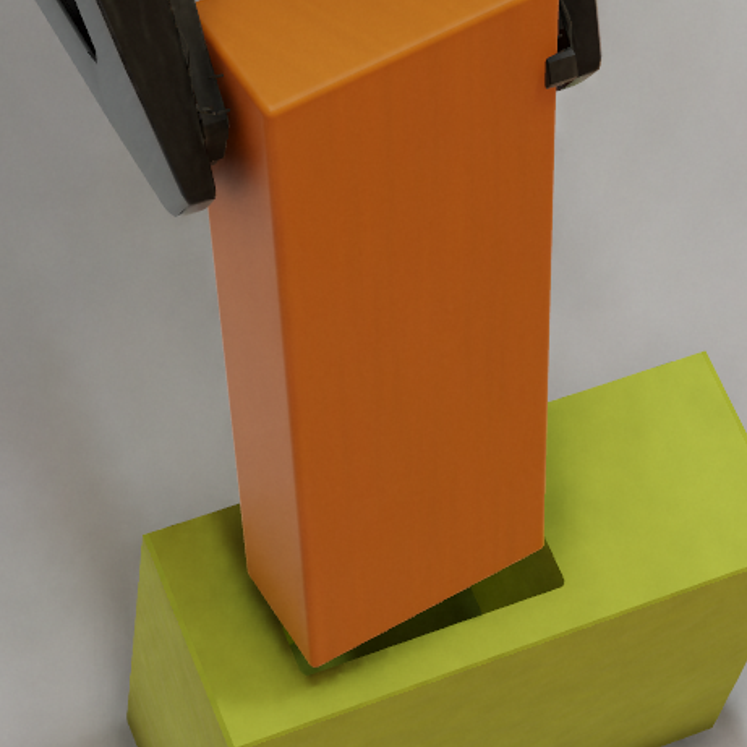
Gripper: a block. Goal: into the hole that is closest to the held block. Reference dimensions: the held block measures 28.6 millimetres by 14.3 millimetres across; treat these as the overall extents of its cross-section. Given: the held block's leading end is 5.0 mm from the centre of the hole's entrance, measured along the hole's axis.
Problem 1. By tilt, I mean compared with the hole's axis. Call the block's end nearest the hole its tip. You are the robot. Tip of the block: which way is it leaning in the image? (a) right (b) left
a
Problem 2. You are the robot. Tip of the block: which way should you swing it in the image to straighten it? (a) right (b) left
b
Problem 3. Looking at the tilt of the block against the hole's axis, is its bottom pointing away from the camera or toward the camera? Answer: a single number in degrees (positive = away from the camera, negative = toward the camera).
-7
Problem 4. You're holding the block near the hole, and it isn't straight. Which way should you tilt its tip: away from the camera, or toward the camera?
away
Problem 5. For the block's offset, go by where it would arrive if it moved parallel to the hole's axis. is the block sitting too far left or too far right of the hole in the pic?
too far left
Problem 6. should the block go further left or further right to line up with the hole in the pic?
further right
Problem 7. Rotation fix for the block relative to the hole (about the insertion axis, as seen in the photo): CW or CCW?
CW
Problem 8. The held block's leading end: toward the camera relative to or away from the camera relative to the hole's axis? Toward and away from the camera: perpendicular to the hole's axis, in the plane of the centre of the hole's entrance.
Toward
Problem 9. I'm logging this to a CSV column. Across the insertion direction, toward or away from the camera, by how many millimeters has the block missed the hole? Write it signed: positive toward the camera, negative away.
2.2
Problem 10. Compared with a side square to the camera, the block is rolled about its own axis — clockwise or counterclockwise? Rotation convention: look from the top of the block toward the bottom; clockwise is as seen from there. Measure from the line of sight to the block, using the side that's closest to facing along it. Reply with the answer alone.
Counterclockwise
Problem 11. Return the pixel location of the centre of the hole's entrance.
x=407, y=564
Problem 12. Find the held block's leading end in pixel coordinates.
x=396, y=560
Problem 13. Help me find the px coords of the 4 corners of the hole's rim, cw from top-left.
x=246, y=543, x=507, y=456, x=567, y=585, x=302, y=677
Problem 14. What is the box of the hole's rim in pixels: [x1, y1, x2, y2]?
[246, 456, 567, 677]
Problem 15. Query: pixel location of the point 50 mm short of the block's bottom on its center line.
x=384, y=273
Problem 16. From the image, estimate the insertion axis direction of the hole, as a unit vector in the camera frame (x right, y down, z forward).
[-0.15, 0.49, 0.86]
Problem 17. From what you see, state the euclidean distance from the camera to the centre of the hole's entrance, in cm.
34.6 cm
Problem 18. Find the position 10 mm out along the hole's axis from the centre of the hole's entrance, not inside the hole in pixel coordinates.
x=417, y=525
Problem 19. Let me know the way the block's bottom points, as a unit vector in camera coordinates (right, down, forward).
[-0.02, 0.61, 0.79]
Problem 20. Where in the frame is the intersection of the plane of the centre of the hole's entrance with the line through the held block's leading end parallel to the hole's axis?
x=391, y=579
